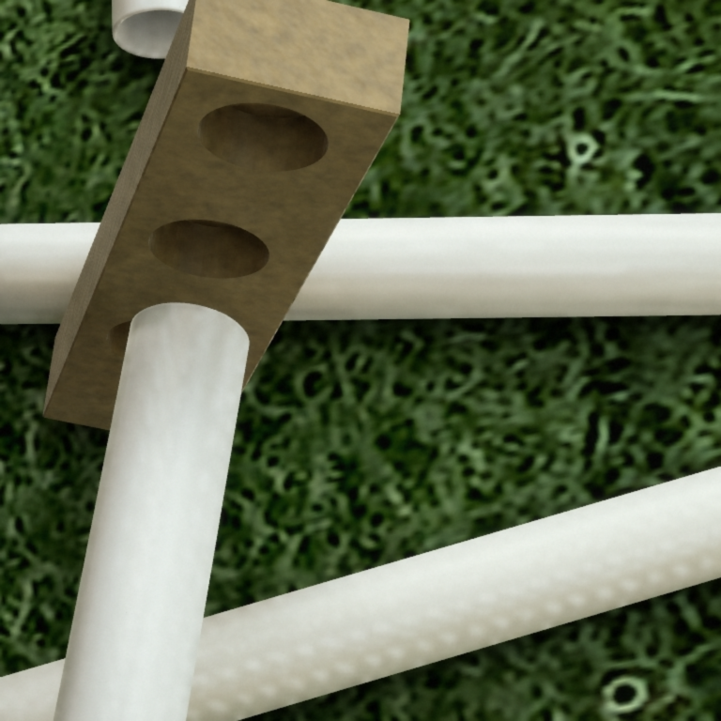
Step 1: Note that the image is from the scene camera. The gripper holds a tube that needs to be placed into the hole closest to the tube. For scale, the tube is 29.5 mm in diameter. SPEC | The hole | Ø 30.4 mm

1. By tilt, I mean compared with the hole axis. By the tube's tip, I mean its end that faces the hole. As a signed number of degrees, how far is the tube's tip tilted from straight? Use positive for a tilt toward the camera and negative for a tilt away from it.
-4.5°
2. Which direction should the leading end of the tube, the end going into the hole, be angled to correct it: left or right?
left
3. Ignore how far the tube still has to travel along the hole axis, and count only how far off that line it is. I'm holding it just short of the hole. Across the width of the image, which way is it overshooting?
To the left.
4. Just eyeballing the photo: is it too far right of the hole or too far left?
It's too far left.
